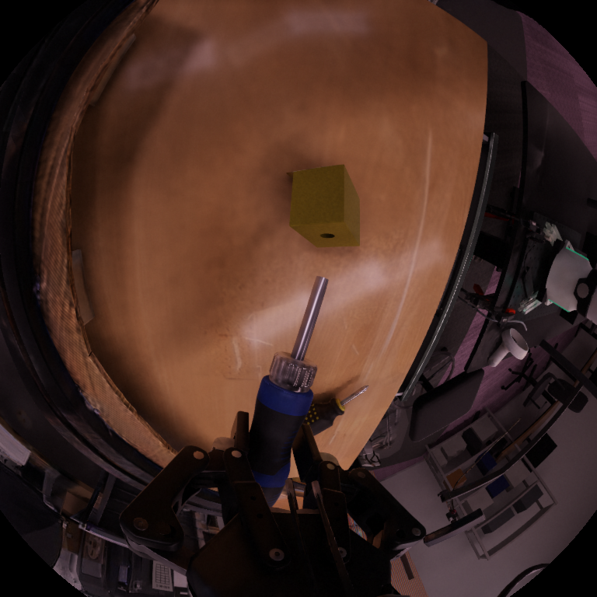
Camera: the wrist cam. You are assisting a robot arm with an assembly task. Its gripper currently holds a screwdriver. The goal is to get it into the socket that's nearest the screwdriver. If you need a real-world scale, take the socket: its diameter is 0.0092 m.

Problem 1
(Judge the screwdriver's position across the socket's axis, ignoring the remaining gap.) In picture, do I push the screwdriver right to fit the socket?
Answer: Yes
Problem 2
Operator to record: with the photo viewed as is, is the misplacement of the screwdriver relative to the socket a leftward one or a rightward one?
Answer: Leftward
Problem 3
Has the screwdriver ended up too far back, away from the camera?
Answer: Yes
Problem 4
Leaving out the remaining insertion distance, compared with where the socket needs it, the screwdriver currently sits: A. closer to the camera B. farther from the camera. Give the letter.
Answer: B
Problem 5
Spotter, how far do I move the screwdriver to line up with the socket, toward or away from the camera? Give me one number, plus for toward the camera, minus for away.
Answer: +4.8 mm
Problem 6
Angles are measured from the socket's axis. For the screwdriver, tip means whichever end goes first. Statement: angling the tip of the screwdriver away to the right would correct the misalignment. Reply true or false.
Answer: false
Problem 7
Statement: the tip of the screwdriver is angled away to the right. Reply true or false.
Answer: true
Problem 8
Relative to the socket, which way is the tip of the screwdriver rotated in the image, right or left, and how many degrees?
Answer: Right, 14.0 degrees
